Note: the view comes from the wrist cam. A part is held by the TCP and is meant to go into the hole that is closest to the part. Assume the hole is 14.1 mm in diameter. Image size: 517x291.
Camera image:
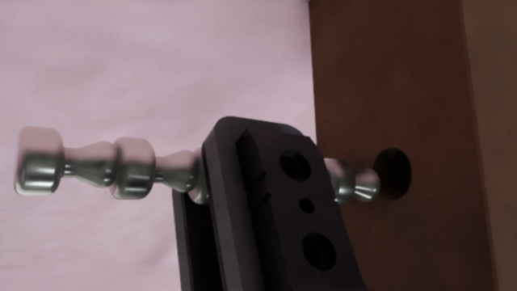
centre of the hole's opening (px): (390, 174)
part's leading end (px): (371, 184)
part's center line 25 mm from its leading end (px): (291, 181)
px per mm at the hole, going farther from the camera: 2.8
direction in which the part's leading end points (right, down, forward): [0.86, 0.08, 0.50]
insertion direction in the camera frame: [0.88, 0.07, 0.48]
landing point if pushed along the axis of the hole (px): (385, 185)

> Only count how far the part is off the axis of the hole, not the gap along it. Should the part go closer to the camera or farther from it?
Closer

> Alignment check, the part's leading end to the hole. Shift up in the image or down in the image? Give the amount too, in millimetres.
3.0 mm up

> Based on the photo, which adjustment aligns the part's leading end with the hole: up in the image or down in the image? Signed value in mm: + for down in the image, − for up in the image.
-3.0

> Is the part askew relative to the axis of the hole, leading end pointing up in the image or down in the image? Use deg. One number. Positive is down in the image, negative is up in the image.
0.2

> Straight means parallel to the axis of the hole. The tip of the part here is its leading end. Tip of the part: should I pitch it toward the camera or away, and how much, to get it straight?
Toward, 1.9°
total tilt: 1.9°
